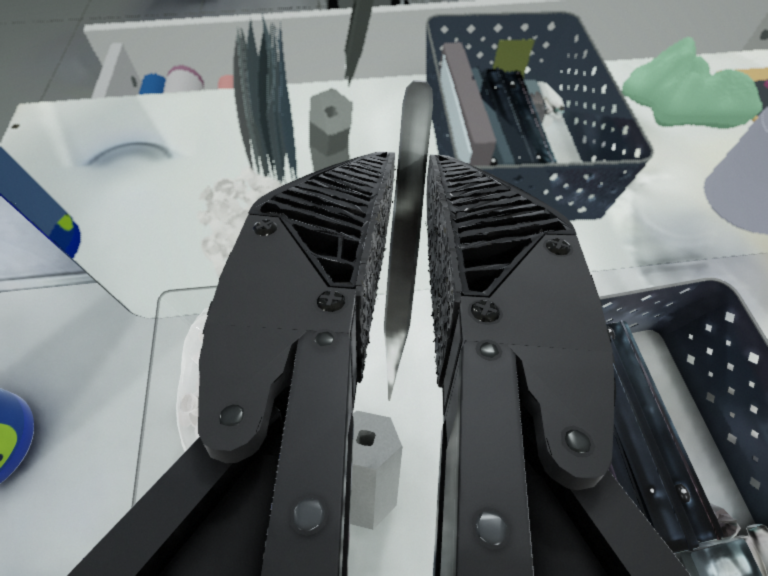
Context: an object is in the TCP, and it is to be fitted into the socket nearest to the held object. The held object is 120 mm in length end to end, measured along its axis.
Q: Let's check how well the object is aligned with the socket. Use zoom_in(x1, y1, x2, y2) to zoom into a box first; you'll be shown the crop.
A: zoom_in(310, 360, 450, 500)
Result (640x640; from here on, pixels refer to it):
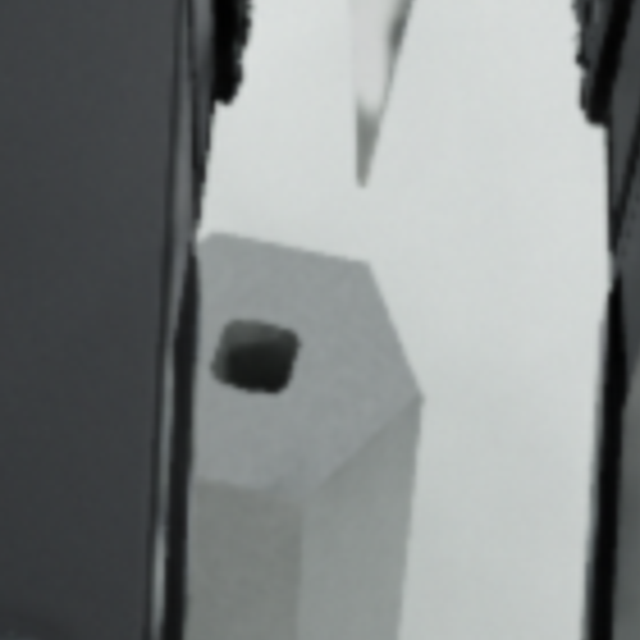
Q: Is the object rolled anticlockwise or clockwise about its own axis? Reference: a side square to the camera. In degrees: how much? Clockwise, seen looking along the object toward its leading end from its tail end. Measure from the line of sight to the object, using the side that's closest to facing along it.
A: 7 degrees clockwise
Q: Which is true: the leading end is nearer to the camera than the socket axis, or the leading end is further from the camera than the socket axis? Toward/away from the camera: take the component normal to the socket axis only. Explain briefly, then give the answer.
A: Leading end at [368, 161], socket at [255, 356]
Gap along the axis ≈ 32.0 mm
Pushed straight in, it lands at [351, 388]
Its miss has a component of 27.1 px nearer to the camera
Scale that way ≈ 8.26 px/mm
Offset = 27.1 / 8.26 = 3.3 mm
Answer: Nearer
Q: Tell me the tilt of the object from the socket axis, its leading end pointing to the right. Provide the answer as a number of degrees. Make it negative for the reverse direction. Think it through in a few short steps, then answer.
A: Leading end at [368, 161]
10 mm back along its center line: [375, 80]
If it were straight, that would be at [373, 81]
The difference has a component of 1.6 px to the right
At about 11.26 px/mm, that's 1.6 / 11.26 = 0.1 mm
Its tail end leans asin(0.1 / 10) = 1° that way, so its leading end points to the left
Answer: -1
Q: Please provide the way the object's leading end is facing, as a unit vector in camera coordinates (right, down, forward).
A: [-0.06, 0.85, 0.53]
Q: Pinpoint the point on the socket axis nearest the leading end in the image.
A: [263, 129]
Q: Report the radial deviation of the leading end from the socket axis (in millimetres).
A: 10.3
